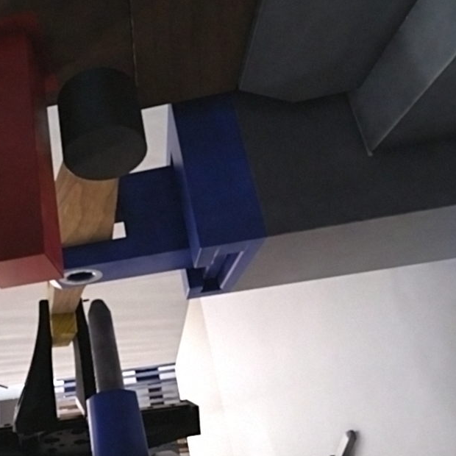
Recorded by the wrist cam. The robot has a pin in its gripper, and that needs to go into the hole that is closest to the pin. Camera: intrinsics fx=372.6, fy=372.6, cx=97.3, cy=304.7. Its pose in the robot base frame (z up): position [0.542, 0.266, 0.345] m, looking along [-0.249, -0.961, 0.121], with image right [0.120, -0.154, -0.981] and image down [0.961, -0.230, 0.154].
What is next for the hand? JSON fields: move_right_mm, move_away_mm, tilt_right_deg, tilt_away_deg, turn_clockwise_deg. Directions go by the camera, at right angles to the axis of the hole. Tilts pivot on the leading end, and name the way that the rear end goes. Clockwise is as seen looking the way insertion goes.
{"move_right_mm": -4.5, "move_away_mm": 0.8, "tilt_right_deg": -1, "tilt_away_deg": 21, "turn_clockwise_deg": 0}

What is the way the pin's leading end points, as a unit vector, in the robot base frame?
[-0.93, -0.35, 0.07]

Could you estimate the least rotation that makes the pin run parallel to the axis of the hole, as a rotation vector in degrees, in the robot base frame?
[0, -3, -21]

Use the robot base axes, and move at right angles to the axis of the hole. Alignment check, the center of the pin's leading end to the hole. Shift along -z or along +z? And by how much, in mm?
+z, 4.5 mm
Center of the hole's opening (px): (80, 277)
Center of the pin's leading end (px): (97, 302)
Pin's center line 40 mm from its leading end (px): (115, 418)
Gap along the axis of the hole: 9.9 mm
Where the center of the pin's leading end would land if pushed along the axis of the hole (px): (93, 274)
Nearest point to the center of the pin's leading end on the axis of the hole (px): (84, 304)
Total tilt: 21°
